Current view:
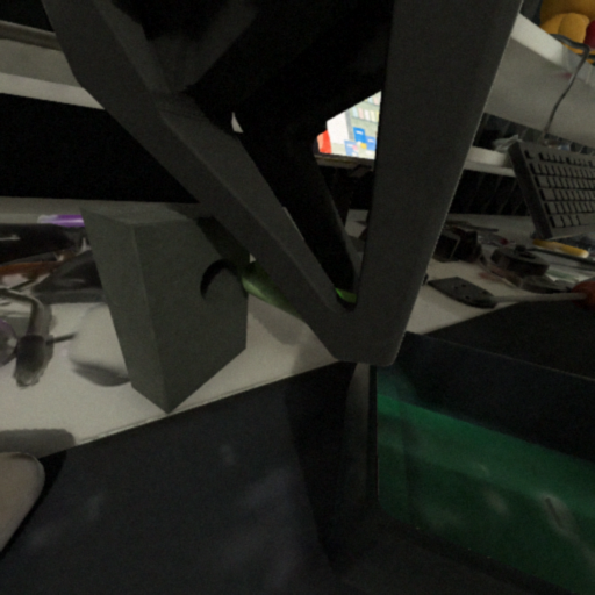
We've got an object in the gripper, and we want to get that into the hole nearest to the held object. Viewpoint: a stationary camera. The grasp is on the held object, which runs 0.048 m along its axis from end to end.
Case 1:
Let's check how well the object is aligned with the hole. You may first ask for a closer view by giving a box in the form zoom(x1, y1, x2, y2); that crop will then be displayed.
zoom(170, 190, 310, 330)
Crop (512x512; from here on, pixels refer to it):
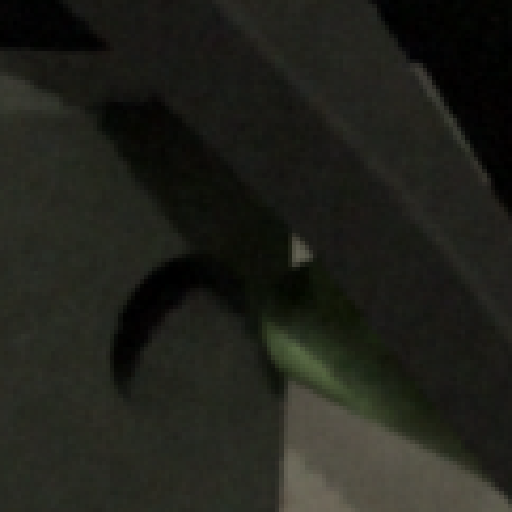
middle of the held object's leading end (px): (305, 309)
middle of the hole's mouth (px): (185, 335)
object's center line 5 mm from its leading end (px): (337, 324)
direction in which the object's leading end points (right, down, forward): [-0.75, -0.35, 0.56]
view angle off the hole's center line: 51°
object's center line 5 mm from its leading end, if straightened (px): (345, 324)
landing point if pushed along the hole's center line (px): (265, 295)

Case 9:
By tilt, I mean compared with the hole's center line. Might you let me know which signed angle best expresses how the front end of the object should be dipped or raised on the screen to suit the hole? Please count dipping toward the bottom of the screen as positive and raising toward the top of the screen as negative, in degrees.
+4°

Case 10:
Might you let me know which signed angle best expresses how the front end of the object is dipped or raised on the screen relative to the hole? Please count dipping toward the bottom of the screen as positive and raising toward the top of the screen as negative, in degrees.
-4°

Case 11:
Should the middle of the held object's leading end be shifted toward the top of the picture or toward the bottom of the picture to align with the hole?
down

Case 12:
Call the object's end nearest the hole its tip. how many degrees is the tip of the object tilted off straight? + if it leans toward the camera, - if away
-14°

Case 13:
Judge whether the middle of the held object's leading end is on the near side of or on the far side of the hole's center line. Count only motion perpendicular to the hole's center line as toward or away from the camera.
far side

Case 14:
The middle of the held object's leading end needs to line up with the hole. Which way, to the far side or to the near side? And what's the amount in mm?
near side, 9.4 mm
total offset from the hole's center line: 11.5 mm
